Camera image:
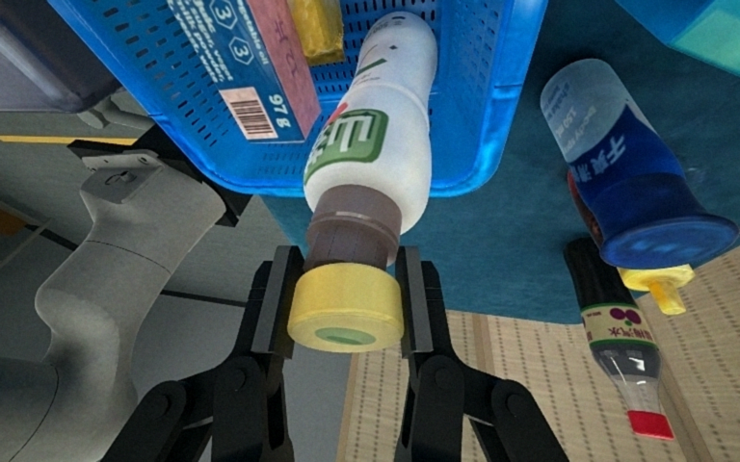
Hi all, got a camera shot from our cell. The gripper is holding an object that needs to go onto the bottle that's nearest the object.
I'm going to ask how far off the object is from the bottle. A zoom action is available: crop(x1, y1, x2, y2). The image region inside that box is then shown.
crop(290, 240, 450, 400)
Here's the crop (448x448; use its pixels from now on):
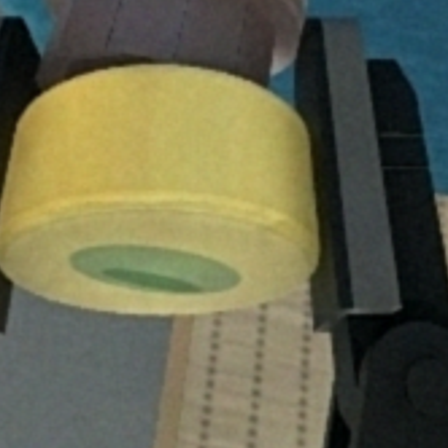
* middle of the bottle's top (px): (149, 109)
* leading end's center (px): (164, 140)
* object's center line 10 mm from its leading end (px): (160, 209)
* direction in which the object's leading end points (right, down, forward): [-0.01, -0.76, 0.65]
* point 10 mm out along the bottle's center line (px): (132, 174)
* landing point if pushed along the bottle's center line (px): (172, 104)
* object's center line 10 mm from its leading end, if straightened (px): (148, 210)
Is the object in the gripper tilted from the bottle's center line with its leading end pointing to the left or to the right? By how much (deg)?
left, 9°
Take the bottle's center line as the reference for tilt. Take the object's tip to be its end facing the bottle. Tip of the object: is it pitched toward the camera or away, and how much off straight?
Away, 8°
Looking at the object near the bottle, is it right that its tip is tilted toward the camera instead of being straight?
No
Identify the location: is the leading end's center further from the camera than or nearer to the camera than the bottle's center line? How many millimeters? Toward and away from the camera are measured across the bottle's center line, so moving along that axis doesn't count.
nearer, 3.6 mm
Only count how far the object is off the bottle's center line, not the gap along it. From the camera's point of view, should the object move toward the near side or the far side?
Toward the far side.
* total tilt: 12°
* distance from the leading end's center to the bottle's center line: 4.8 mm
